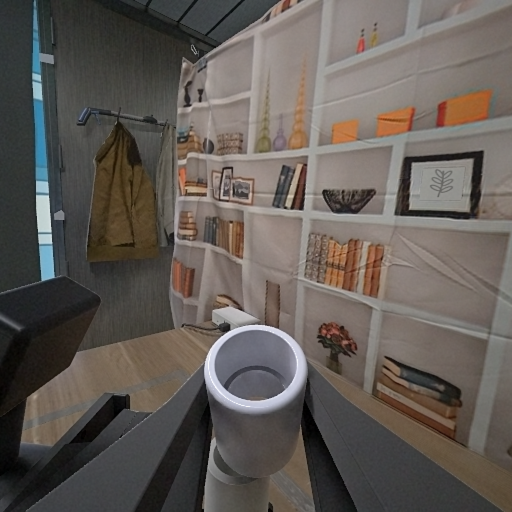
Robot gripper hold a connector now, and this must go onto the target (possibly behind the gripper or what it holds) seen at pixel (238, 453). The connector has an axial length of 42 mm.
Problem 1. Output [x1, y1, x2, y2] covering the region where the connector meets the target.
[110, 222, 400, 512]
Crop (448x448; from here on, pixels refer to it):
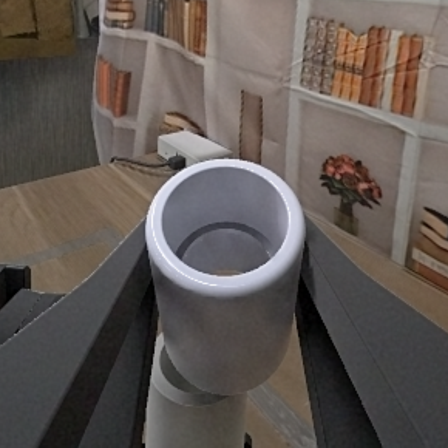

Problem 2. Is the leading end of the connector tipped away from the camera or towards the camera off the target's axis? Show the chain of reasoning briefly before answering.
If it were straight, the connector would be seen about 49° from end-on
It's seen about 26° from end-on
Its top leans 49 - 26 = 23° towards the camera, so its leading end points away from the camera
Answer: away

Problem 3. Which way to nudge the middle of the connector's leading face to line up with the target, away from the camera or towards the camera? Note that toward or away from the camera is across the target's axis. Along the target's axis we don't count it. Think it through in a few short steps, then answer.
Leading end at [227, 319], target at [198, 356]
Gap along the axis ≈ 8.5 mm
Pushed straight on, it lands at [225, 348]
Its miss has a component of 9.6 px away from the camera
Scale that way ≈ 3.25 px/mm
Offset = 9.6 / 3.25 = 3.0 mm
Answer: towards
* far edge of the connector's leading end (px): [226, 259]
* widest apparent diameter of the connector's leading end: 137 px
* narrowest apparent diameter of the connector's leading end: 128 px
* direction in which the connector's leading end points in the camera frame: [0.01, 0.85, 0.53]
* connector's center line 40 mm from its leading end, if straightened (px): [233, 174]
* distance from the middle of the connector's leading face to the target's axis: 7.5 mm
